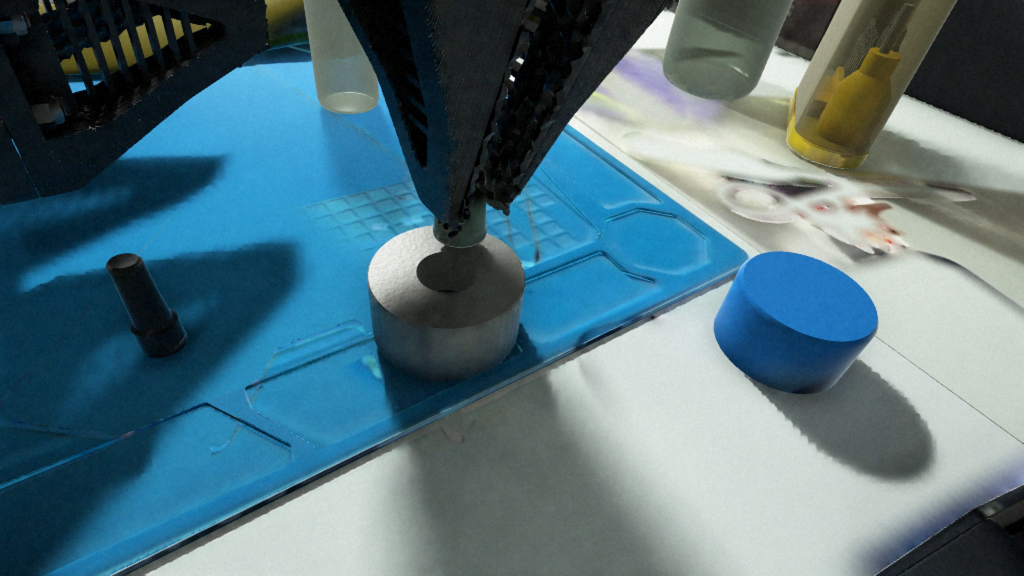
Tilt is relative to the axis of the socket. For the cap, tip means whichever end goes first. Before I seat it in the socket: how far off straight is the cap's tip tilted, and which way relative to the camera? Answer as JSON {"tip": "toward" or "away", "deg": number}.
{"tip": "toward", "deg": 3.5}

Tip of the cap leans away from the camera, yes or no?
No

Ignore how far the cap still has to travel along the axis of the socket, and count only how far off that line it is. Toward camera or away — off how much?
11.3 mm away from the camera.

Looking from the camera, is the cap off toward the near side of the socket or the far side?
Far side

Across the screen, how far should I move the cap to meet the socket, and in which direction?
3.0 mm to the left

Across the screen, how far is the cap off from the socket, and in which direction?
3.0 mm to the right
